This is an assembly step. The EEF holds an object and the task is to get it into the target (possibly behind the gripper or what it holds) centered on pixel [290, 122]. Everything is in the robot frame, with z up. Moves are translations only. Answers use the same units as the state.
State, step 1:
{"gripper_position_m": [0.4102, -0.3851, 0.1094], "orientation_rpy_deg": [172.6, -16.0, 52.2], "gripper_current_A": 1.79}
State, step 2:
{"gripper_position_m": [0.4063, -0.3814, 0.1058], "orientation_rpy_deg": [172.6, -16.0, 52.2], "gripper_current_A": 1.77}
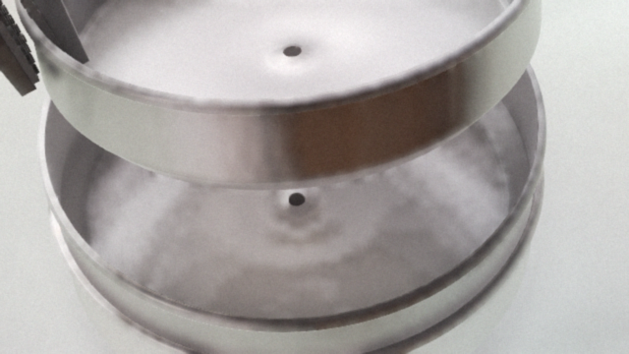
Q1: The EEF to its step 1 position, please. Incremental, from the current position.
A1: [0.0039, -0.0037, 0.0036]
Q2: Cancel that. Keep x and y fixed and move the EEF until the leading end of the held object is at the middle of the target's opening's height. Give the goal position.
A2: [0.4063, -0.3814, 0.0840]
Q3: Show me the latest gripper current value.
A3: 1.77 A
